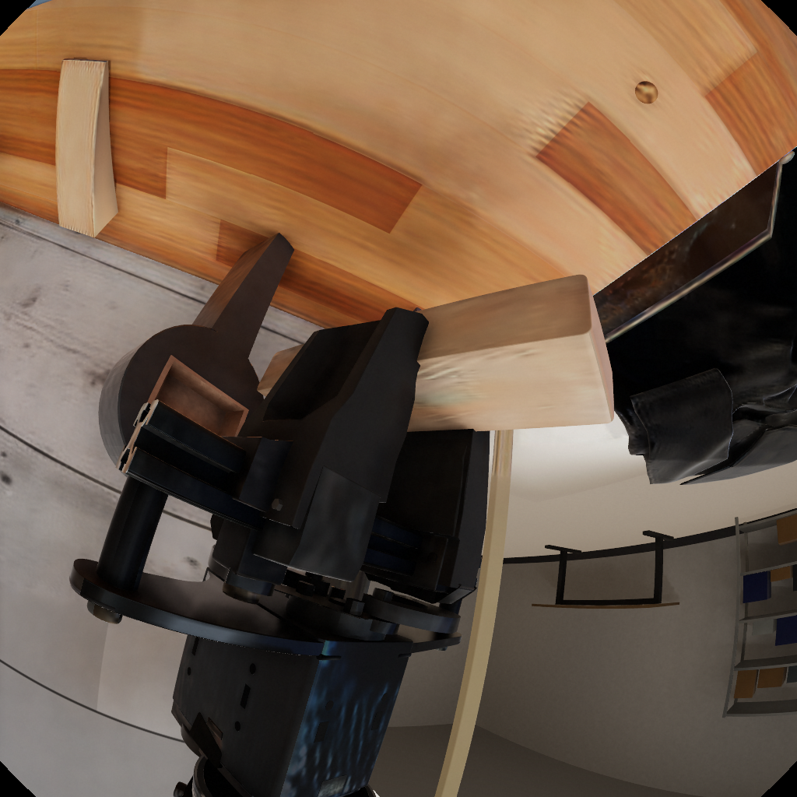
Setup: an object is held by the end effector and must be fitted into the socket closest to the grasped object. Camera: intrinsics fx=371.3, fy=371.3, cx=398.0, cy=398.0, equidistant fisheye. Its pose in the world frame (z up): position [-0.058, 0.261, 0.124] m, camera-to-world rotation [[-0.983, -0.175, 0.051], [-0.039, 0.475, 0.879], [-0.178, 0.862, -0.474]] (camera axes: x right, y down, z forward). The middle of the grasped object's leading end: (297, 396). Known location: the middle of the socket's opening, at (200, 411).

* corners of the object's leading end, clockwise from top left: (274, 352), (333, 400), (319, 436), (254, 391)
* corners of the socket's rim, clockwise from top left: (173, 360), (244, 410), (227, 457), (149, 412)
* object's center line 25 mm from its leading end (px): (351, 387)
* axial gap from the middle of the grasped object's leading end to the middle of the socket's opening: 25 mm
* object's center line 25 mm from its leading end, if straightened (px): (358, 387)
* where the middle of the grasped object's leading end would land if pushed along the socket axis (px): (251, 403)
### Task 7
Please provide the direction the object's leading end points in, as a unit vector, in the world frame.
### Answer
[0.79, 0.61, -0.07]
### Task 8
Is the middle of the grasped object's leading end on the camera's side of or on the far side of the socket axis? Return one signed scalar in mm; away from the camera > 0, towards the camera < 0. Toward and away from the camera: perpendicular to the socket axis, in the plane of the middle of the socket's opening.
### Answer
23
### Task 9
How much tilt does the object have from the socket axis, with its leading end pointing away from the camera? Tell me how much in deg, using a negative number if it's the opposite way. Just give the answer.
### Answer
7.5
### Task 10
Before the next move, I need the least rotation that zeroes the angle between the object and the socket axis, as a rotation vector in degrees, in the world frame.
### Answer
[2, -3, -6]
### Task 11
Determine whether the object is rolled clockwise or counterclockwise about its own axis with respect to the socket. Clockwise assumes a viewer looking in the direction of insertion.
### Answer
clockwise
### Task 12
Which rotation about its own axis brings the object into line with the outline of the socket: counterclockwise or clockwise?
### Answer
counterclockwise
